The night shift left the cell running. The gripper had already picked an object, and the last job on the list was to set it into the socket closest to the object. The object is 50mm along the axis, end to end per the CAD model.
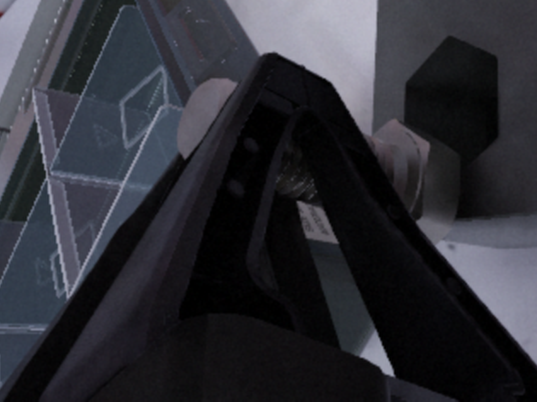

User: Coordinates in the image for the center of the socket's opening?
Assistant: x=448, y=107

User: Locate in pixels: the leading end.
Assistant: x=418, y=197

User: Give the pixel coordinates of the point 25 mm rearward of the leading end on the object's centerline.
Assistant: x=317, y=161

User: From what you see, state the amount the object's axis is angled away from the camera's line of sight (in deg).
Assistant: 49.6°

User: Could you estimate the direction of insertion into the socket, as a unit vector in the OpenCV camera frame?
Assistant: [0.82, 0.26, 0.52]

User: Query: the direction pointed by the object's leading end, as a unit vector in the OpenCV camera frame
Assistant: [0.78, 0.38, 0.49]

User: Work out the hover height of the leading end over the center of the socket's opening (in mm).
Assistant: 2.6 mm

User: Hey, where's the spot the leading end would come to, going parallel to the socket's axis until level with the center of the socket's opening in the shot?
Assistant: x=428, y=199

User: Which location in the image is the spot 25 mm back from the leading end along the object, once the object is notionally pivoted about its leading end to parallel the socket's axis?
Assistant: x=312, y=178

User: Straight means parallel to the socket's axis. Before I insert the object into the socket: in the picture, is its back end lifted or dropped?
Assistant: Lifted

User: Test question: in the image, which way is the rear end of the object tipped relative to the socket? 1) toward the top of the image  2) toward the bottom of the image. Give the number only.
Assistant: 1

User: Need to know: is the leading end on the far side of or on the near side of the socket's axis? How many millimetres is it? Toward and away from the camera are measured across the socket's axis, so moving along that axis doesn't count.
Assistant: Far side, 0.7 mm
